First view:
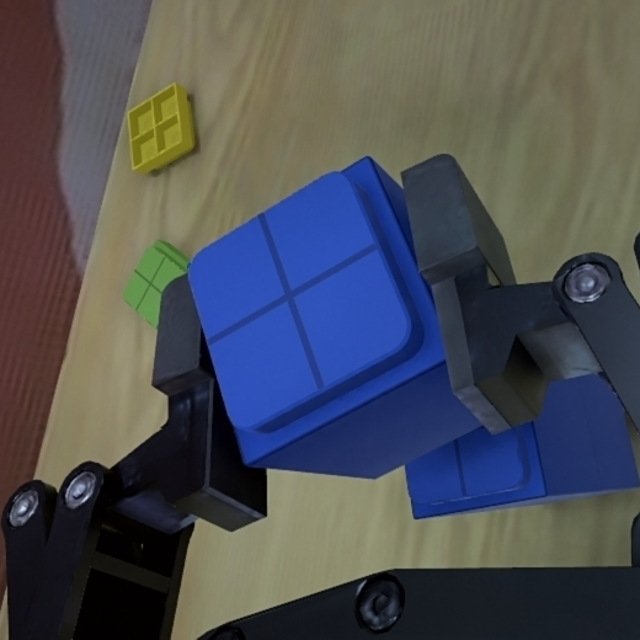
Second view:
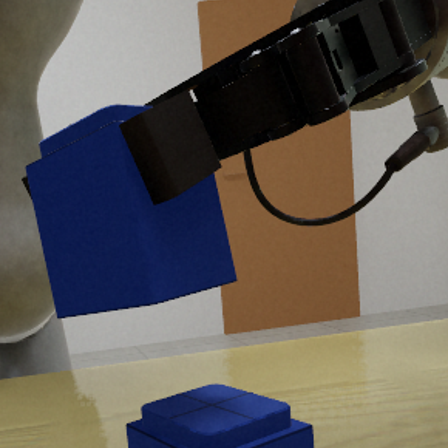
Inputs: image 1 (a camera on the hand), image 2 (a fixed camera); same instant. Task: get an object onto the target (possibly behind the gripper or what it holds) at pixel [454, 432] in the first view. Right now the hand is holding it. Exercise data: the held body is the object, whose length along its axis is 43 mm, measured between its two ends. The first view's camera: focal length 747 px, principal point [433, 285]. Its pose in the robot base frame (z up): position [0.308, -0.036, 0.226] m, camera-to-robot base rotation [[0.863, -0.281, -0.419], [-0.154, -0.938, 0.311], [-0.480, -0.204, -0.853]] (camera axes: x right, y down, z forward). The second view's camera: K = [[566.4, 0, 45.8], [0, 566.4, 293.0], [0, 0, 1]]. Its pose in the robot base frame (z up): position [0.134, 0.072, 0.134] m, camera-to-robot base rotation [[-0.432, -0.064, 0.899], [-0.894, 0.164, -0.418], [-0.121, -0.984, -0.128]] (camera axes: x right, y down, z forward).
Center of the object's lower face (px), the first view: [417, 359]
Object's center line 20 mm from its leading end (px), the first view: [368, 335]
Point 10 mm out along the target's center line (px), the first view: [431, 430]
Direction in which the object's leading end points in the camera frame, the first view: [0.35, 0.27, 0.89]
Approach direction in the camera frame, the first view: [0.48, 0.20, 0.85]
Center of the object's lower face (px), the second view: [146, 300]
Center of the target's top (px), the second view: [212, 404]
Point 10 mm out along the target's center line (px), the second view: [208, 364]
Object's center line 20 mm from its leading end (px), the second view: [128, 219]
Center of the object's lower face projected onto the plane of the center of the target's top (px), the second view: [156, 406]
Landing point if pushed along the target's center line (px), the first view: [481, 374]
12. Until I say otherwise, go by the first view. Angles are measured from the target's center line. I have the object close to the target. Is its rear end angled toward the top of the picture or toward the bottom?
Top
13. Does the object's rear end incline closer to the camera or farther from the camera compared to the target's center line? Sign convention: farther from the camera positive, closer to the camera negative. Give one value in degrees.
-7
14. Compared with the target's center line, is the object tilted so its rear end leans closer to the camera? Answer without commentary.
Yes
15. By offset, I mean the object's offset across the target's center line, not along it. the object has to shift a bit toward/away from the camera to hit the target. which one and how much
away, 4.4 mm
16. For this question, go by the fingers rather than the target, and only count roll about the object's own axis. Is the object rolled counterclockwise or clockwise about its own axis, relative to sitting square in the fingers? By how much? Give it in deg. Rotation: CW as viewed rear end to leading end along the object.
6° counterclockwise
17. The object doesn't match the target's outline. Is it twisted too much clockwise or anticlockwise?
anticlockwise
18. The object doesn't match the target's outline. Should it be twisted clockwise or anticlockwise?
clockwise
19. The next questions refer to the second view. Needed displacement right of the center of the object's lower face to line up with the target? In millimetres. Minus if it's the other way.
13.3
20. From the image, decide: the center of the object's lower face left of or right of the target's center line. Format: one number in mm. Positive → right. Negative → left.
-13.3
